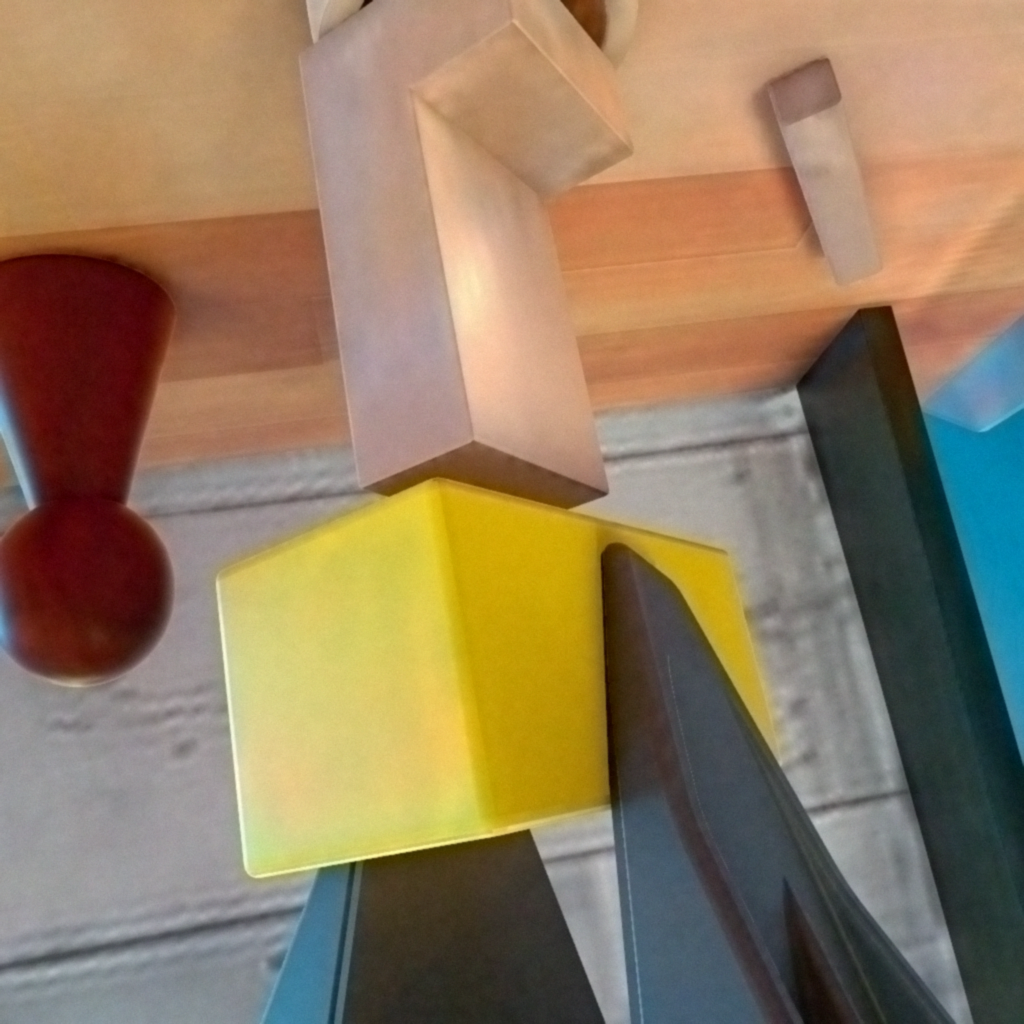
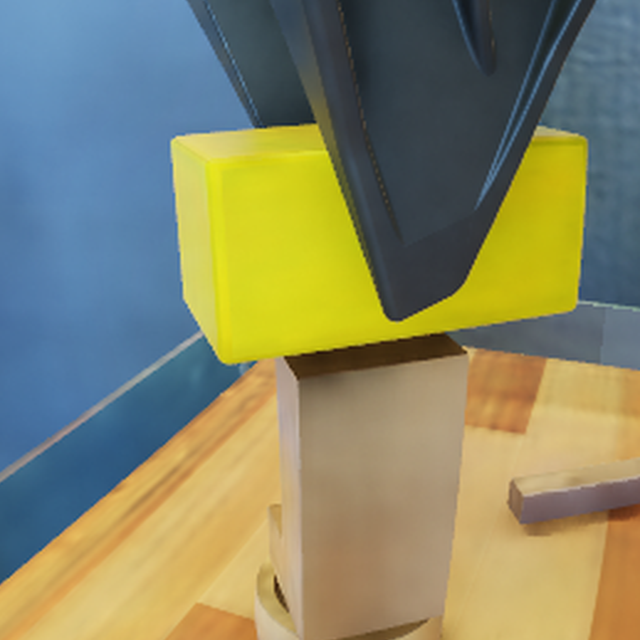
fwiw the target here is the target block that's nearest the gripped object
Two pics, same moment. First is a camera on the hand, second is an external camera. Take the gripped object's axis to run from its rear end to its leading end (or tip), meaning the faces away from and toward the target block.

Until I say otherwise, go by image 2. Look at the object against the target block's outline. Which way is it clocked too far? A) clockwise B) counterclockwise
B
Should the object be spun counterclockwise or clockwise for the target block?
Clockwise
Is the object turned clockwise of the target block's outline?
No.
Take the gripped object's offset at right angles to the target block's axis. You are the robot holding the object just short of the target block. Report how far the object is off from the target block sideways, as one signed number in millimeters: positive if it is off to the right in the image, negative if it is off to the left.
+1.5 mm
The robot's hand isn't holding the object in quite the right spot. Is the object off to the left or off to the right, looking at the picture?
It's off to the right.
